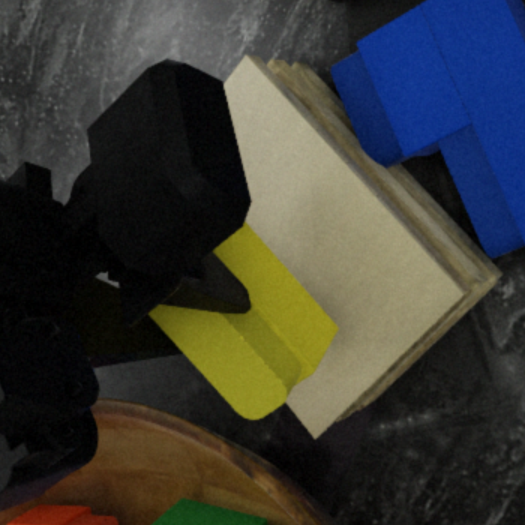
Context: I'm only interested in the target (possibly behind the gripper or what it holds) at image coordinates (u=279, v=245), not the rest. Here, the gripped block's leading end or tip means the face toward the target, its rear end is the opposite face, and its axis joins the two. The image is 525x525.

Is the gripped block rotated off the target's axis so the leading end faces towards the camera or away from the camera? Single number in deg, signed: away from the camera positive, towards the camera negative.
7
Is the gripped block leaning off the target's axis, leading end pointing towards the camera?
No
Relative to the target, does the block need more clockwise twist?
No.
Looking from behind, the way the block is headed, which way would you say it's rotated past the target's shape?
Clockwise.
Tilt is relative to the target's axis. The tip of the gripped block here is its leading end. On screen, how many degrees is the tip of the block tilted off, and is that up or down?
19°, up
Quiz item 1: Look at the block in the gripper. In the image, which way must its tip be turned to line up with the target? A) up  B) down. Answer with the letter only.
B
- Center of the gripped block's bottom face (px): (249, 269)
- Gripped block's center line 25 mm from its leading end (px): (229, 293)
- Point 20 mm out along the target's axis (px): (257, 250)
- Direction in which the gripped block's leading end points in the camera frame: [0.29, -0.35, 0.89]
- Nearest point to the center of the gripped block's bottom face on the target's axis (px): (248, 252)
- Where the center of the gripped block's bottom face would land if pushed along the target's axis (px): (280, 261)
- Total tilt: 20 deg
